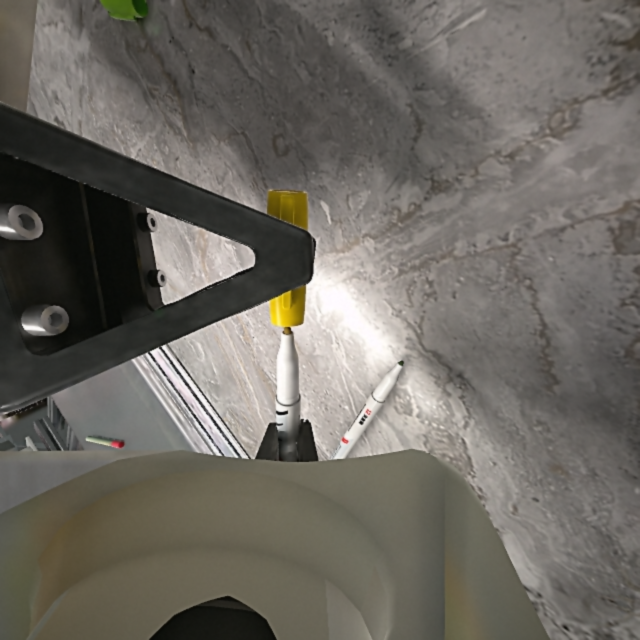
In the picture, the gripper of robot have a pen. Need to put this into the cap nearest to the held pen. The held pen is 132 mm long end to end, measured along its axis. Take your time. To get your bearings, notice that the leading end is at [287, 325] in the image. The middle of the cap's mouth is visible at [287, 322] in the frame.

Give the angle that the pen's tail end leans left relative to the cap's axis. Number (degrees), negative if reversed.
-1

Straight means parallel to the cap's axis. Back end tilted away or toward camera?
away

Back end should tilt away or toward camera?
toward
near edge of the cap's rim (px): [287, 326]
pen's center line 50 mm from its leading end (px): [288, 427]
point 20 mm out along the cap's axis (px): [287, 376]
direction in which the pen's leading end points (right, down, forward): [0.05, -0.89, -0.46]
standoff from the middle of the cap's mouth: 1.1 mm
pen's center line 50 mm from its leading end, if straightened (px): [287, 448]
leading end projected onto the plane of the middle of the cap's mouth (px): [287, 322]
